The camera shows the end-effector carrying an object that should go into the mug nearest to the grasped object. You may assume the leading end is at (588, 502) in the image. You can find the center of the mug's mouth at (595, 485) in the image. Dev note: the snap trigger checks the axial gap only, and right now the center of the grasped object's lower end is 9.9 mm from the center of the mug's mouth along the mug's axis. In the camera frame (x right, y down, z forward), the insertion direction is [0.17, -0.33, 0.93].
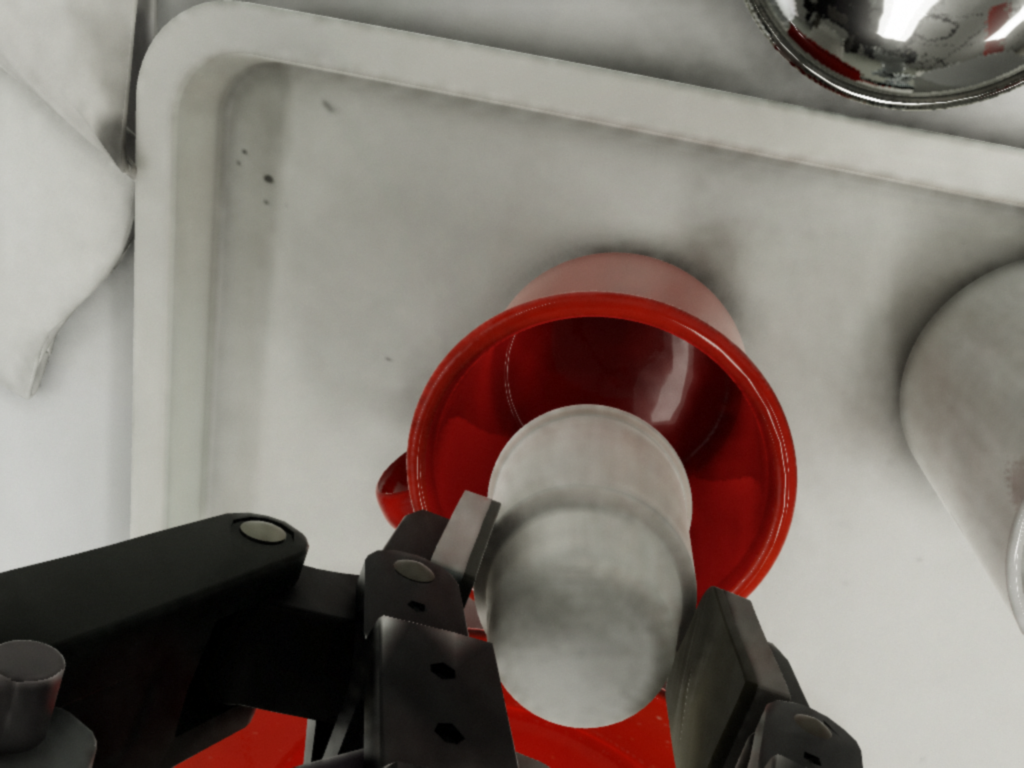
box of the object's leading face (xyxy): [488, 403, 691, 597]
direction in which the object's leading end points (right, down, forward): [0.10, -0.20, 0.97]
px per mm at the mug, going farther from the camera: 3.9
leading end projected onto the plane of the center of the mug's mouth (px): (592, 483)
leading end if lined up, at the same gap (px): (591, 504)
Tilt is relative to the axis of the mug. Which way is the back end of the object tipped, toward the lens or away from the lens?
Toward the lens
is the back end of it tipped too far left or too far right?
right
